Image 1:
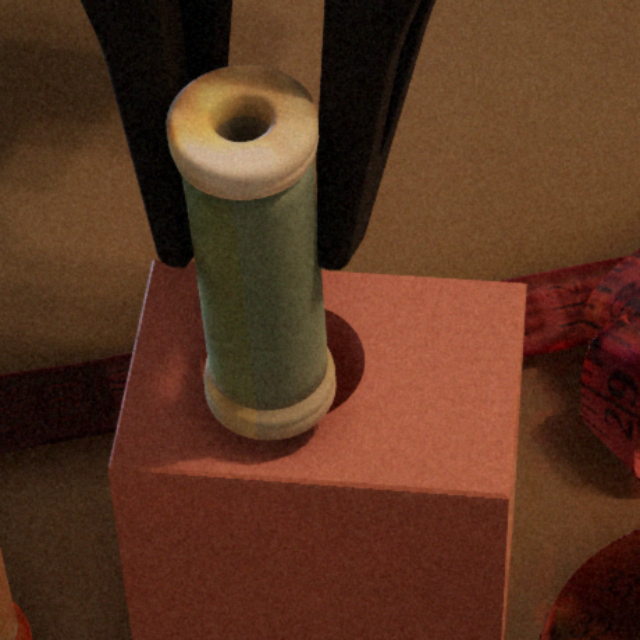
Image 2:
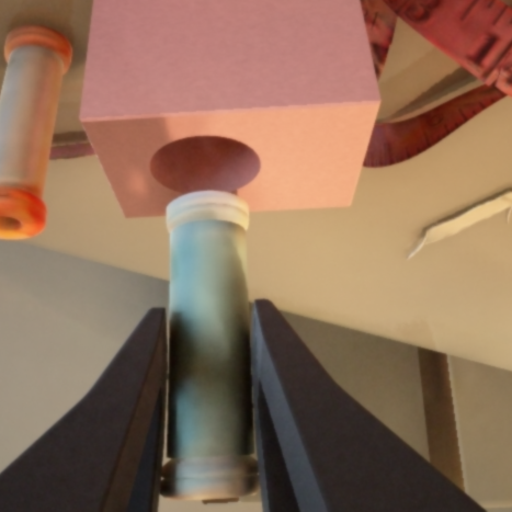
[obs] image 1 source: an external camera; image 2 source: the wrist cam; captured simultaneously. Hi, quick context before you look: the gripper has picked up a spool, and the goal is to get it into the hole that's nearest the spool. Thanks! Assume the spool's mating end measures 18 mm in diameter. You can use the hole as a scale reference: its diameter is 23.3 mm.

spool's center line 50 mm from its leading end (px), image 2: (210, 454)
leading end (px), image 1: (270, 390)
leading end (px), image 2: (207, 205)

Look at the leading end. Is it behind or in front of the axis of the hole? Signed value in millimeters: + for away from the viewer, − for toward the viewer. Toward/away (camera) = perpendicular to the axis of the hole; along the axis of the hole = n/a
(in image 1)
-9
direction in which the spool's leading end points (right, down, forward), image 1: [0.07, 0.58, 0.81]

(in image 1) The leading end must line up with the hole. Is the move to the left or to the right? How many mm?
right, 2 mm
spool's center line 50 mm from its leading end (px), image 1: (246, 152)
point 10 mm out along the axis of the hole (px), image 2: (206, 209)
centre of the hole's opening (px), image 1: (282, 361)

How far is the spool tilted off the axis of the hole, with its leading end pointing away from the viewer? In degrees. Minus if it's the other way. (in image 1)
5
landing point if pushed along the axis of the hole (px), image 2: (207, 189)
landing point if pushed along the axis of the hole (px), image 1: (272, 409)
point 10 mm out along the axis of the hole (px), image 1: (280, 314)

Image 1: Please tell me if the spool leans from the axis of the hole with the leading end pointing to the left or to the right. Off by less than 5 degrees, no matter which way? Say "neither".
neither

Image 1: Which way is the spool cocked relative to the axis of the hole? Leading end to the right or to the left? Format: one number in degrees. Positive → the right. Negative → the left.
1
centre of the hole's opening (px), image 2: (205, 167)
